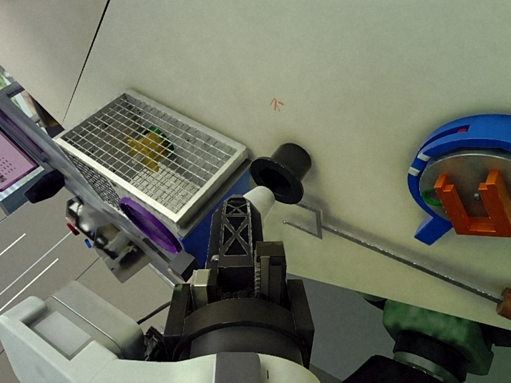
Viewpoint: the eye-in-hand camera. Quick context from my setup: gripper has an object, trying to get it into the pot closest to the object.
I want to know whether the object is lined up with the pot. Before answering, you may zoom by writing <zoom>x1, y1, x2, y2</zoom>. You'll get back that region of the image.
<zoom>220, 130, 320, 230</zoom>
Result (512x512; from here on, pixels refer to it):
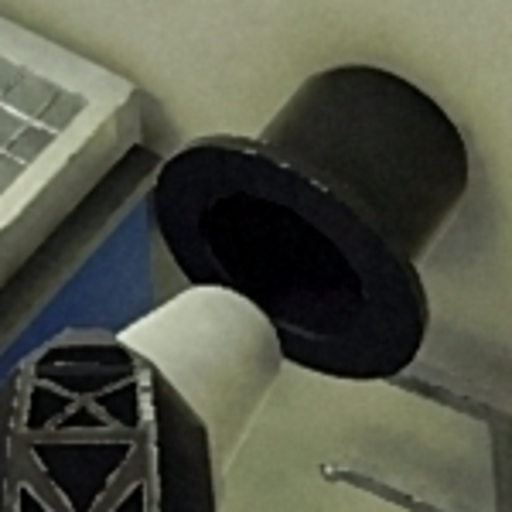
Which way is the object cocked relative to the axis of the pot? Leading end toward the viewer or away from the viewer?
away
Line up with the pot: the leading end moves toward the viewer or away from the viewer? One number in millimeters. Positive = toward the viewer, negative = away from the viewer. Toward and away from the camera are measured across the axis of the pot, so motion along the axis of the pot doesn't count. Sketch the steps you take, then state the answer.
Leading end at [223, 343], pot at [281, 269]
Gap along the axis ≈ 15.4 mm
Pushed straight in, it lands at [277, 276]
Its miss has a component of 8.1 px away from the viewer
Scale that way ≈ 3.23 px/mm
Offset = 8.1 / 3.23 = 2.5 mm
So: 2.5
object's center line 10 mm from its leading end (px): [193, 375]
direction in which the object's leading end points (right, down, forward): [0.47, -0.47, 0.75]
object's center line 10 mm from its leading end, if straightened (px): [187, 389]
